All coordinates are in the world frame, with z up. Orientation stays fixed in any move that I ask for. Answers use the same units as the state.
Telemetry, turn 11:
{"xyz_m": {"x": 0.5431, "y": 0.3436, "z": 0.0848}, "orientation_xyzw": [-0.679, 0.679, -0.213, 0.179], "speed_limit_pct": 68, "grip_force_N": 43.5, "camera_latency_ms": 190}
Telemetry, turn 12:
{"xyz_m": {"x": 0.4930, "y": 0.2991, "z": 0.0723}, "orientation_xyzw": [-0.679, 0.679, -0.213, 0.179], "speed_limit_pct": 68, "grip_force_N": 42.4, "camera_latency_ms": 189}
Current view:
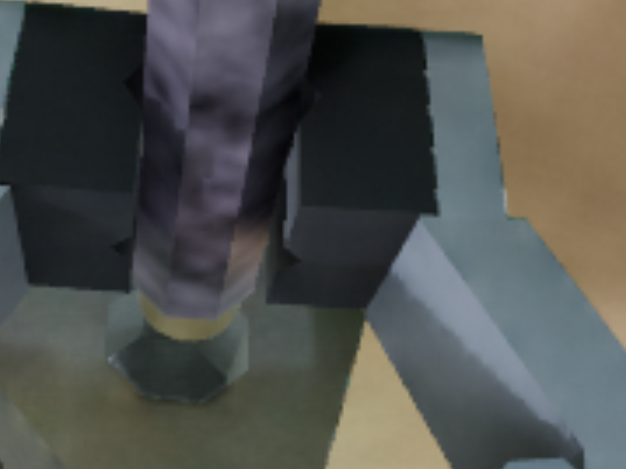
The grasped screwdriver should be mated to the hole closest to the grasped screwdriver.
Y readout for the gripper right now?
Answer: 0.2991 m
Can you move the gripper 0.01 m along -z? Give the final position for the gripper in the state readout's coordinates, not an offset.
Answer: {"x": 0.4930, "y": 0.2991, "z": 0.0623}
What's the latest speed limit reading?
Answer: 68%
